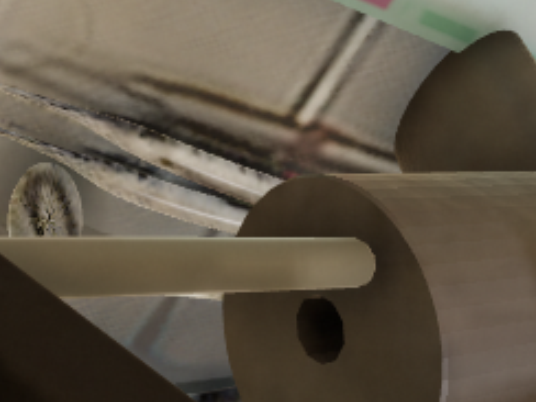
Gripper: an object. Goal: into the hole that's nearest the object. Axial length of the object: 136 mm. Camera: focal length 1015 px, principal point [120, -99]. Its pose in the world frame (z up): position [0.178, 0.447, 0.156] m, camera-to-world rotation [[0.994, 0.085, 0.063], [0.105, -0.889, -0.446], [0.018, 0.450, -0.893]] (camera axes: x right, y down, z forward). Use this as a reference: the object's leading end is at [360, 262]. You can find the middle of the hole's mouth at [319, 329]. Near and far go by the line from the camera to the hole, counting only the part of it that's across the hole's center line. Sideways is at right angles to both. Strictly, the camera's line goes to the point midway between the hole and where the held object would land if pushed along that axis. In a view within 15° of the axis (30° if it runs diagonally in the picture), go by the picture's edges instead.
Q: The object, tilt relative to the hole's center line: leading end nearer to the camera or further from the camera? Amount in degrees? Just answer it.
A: 2° nearer

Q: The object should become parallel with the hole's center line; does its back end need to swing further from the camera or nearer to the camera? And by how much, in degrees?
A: 2° nearer

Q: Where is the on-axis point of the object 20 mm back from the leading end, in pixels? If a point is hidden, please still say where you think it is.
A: [224, 264]

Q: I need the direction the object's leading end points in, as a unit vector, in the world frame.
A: [0.88, -0.30, -0.37]

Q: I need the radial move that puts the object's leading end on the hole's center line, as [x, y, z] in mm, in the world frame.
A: [-3.9, -11.5, 0.1]

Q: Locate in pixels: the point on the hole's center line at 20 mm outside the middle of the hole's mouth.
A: [192, 346]

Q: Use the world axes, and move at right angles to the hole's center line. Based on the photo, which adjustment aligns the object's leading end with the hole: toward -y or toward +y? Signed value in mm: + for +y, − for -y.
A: -11.5

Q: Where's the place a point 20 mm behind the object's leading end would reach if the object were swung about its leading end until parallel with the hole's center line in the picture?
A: [230, 273]

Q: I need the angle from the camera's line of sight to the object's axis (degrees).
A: 44

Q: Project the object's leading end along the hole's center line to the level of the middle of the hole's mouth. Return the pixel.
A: [371, 261]

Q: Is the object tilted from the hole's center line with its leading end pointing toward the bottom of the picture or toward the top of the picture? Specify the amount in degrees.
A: 3° down

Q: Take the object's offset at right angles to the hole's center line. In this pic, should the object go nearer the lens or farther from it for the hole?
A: Farther

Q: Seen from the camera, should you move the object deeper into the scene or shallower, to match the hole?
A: Deeper

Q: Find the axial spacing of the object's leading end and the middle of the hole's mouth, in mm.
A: 1.9
